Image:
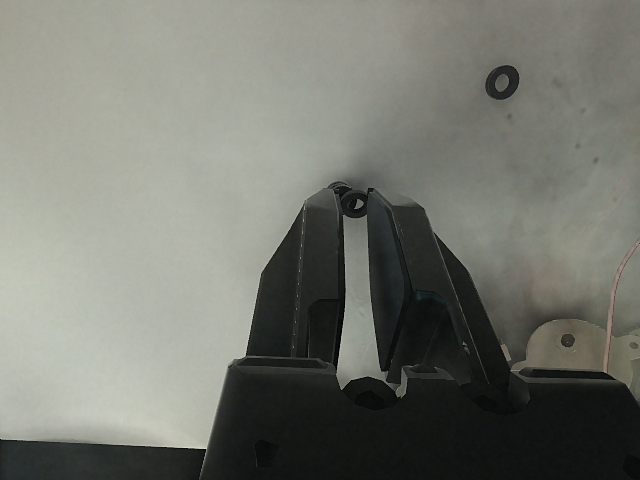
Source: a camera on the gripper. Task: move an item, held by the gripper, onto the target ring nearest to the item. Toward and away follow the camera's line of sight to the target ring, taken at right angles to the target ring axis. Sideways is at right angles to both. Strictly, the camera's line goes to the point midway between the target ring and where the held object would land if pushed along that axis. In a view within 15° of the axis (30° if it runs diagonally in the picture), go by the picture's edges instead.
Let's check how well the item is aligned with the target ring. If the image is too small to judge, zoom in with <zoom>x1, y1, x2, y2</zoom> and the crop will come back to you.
<zoom>300, 140, 400, 240</zoom>
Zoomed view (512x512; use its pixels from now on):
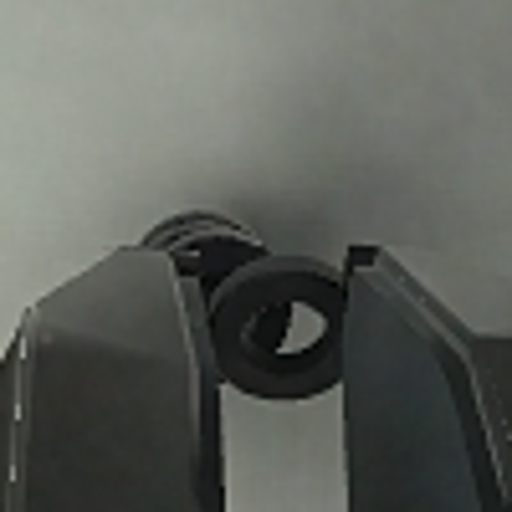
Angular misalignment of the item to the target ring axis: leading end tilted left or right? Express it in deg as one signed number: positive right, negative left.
11
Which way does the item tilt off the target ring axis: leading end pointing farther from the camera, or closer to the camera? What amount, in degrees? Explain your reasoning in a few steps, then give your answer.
Leading end at x=284, y=319
10 mm back along its center line: x=292, y=421
If it were straight, that would be at x=310, y=373
The difference has a component of 40.2 px farther from the camera
At about 16.83 px/mm, that's 40.2 / 16.83 = 2.4 mm
Its back end leans asin(2.4 / 10) = 14° that way, so its leading end points closer to the camera
Answer: 14° closer
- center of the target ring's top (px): x=216, y=313
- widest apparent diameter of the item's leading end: 160 px
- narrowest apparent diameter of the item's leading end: 131 px
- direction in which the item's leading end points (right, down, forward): [0.03, -0.65, 0.76]
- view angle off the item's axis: 35°
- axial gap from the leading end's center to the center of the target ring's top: 3.0 mm
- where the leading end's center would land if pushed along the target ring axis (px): x=277, y=304
